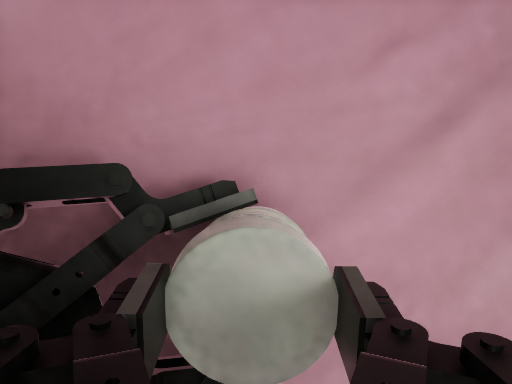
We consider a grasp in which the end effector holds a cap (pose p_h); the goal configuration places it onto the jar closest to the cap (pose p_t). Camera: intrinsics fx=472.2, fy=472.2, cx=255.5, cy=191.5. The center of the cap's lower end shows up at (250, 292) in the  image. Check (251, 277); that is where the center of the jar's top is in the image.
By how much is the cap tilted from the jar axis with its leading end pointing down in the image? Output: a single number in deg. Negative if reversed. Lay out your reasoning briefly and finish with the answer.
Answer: Leading end at (250, 292)
10 mm back along its center line: (250, 307)
If it were straight, that would be at (250, 299)
The difference has a component of 7.8 px down in the image
At about 3.19 px/mm, that's 7.8 / 3.19 = 2.4 mm
Its tail end leans asin(2.4 / 10) = 14° that way, so its leading end points up in the image
Answer: -14
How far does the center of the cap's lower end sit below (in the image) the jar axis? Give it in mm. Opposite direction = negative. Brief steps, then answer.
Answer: Leading end at (250, 292), jar at (251, 277)
Gap along the axis ≈ 8.3 mm
Pushed straight on, it lands at (250, 287)
Its miss has a component of 10.2 px down in the image
Scale that way ≈ 2.84 px/mm
Offset = 10.2 / 2.84 = 3.6 mm
Answer: 3.6
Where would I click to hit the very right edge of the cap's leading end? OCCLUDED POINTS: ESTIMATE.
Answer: (332, 293)
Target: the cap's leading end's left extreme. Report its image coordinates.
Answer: (169, 292)
